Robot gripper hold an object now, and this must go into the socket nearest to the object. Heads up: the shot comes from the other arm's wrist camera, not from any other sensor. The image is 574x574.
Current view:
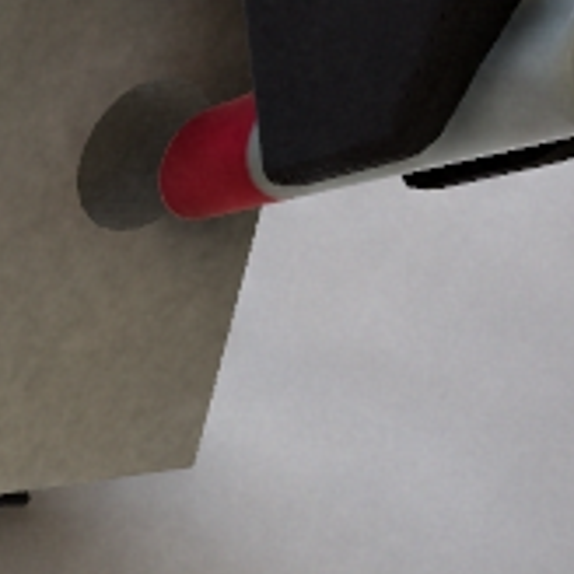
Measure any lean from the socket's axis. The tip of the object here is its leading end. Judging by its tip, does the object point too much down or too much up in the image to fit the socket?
down
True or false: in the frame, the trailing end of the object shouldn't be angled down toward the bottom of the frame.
False
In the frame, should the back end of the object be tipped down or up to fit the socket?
down
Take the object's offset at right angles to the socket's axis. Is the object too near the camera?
No
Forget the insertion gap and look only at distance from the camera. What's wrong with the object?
Too far from the camera.
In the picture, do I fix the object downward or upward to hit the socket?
Fix it upward in the picture.
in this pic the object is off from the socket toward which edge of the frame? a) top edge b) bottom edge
b
